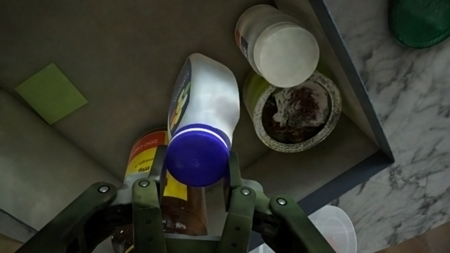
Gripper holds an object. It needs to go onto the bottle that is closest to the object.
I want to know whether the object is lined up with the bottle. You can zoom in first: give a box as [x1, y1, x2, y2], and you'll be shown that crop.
[120, 70, 250, 200]
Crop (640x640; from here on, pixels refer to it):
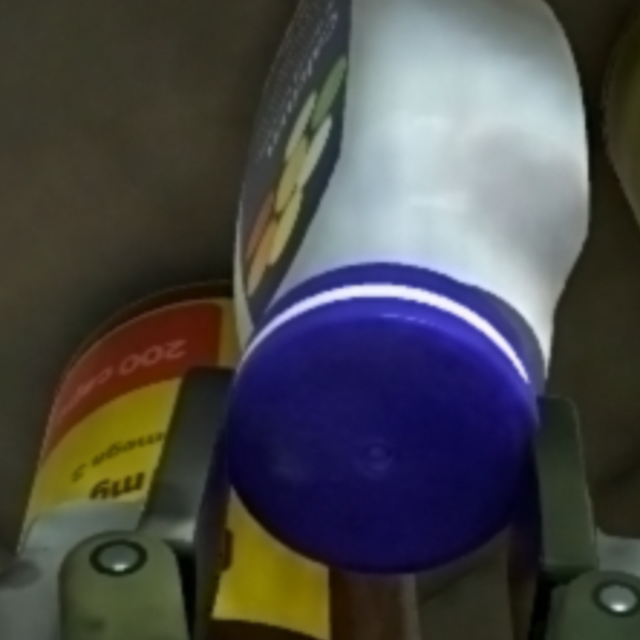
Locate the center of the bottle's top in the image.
(429, 383)
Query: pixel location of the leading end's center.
(387, 392)
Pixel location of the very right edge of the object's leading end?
(535, 383)
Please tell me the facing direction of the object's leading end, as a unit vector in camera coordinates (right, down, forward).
[-0.01, -0.46, 0.89]
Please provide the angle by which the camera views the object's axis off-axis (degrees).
32°
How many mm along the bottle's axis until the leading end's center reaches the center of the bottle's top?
4.3 mm
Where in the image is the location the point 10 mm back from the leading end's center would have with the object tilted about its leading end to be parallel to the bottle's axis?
(391, 434)
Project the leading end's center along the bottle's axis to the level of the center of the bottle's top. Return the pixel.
(385, 375)
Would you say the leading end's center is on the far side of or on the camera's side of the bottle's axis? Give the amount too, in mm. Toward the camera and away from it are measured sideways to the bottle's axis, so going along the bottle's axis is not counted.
camera's side, 2.1 mm
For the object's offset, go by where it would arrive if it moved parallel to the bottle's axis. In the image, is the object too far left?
Yes
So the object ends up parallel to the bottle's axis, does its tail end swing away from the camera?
yes
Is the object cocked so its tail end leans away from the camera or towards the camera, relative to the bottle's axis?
towards
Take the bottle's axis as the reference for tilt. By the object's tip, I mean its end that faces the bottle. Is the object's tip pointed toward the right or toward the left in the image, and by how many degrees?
Toward the right, 7°
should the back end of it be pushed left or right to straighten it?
right
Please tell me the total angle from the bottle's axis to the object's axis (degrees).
7°
